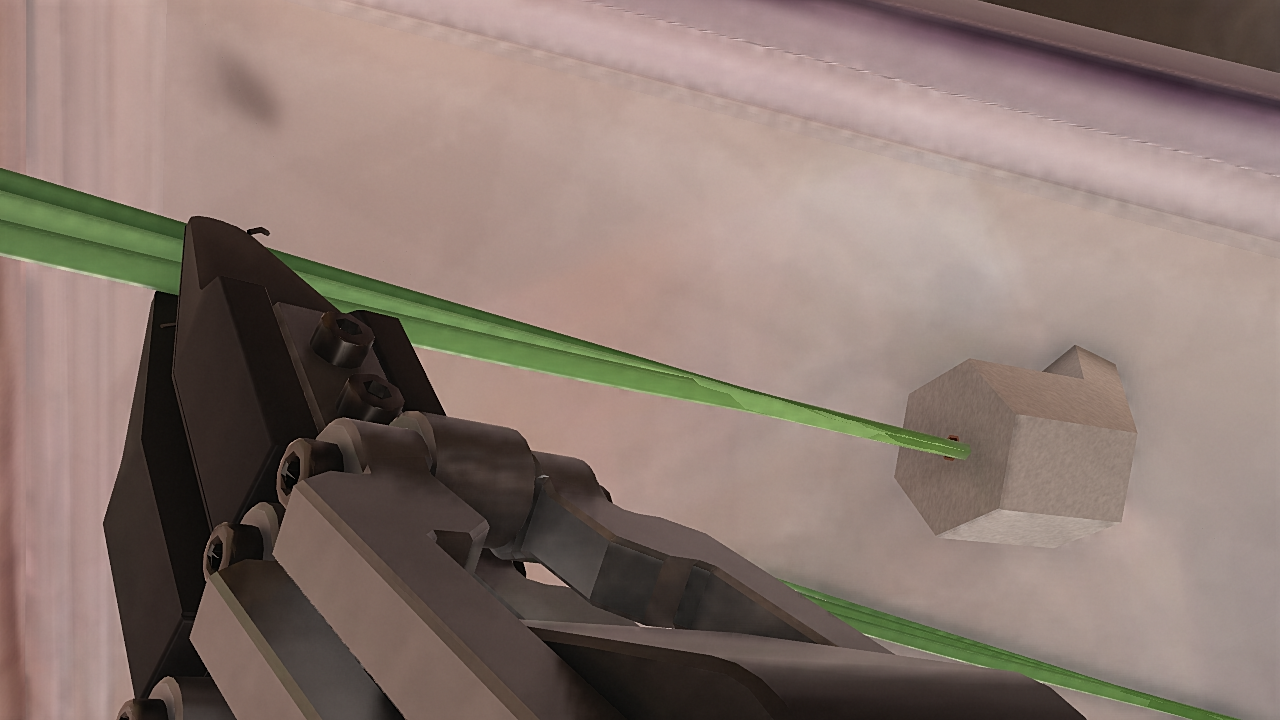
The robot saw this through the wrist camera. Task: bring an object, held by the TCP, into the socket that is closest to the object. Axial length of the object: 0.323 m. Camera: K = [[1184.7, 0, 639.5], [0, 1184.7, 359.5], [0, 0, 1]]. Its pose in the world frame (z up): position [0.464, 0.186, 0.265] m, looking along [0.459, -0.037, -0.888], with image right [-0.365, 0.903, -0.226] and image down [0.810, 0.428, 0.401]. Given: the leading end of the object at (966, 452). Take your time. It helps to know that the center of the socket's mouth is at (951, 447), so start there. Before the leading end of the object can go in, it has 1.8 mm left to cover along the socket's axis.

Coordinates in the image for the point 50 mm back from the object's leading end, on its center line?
(802, 410)
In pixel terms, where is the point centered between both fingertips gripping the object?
(196, 247)
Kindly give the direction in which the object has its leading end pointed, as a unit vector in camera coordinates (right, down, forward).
[0.77, 0.20, 0.61]
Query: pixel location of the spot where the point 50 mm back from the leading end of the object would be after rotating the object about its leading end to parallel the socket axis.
(768, 425)
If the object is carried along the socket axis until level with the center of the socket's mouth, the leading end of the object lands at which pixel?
(972, 453)
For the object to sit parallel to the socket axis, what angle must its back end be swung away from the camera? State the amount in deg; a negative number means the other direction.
+10
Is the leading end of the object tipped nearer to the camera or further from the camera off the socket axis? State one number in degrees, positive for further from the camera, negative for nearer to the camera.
+10
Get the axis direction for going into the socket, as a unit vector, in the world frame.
[0.00, 0.84, -0.55]
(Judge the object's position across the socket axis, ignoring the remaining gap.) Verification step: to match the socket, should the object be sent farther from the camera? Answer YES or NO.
YES
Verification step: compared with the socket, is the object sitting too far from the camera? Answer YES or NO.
NO
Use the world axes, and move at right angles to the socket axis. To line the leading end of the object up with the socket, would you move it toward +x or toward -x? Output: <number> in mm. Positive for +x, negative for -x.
+3
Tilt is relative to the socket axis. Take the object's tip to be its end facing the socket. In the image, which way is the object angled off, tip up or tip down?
Tip down
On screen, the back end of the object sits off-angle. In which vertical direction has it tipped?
Up
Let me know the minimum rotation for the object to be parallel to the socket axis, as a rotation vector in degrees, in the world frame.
[6, 5, 8]
